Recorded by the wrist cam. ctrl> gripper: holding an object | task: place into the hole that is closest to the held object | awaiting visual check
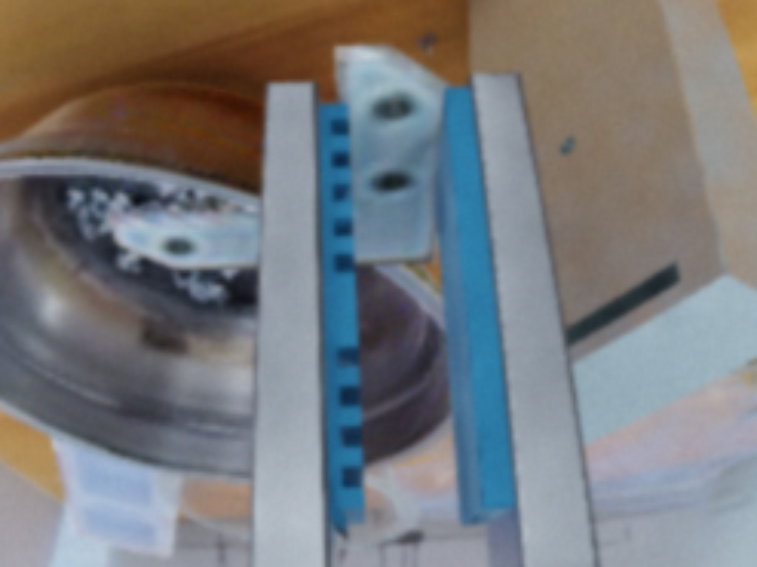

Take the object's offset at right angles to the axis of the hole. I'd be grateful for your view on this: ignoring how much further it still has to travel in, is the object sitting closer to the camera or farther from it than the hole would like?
closer

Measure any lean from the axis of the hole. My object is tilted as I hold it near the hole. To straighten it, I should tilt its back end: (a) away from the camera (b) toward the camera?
a

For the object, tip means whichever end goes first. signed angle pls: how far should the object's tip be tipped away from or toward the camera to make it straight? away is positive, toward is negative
-13°

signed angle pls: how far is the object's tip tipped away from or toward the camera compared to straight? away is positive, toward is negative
+13°
